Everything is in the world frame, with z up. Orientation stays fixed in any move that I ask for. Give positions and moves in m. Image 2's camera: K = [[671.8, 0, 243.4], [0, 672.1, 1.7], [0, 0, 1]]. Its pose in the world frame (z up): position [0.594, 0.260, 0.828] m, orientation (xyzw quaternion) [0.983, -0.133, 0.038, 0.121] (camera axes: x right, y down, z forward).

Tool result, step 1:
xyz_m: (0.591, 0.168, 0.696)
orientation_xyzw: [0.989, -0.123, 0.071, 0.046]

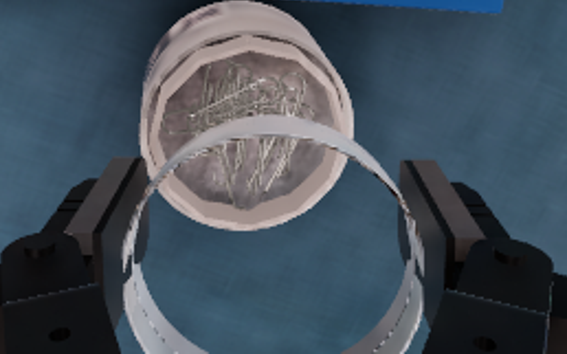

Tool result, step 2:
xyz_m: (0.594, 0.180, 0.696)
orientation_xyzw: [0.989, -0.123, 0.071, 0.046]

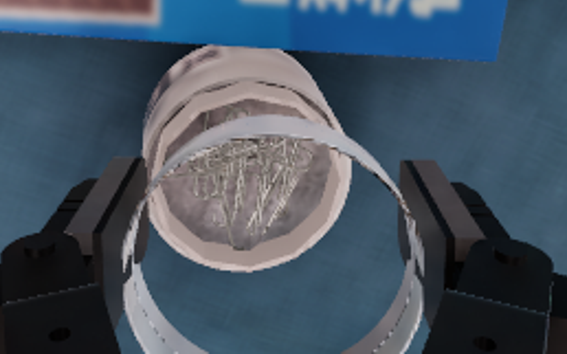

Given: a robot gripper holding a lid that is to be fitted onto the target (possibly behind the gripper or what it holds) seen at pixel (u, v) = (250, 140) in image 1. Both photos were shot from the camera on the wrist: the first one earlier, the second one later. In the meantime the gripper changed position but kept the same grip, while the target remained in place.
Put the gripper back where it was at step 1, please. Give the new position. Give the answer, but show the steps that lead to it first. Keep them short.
Now at (0.594, 0.180, 0.696)
Move by (-0.003, -0.012, 0.000)
x: 0.594 - 0.003 = 0.591
y: 0.180 - 0.012 = 0.168
z: 0.696 + 0.000 = 0.696
=> (0.591, 0.168, 0.696)
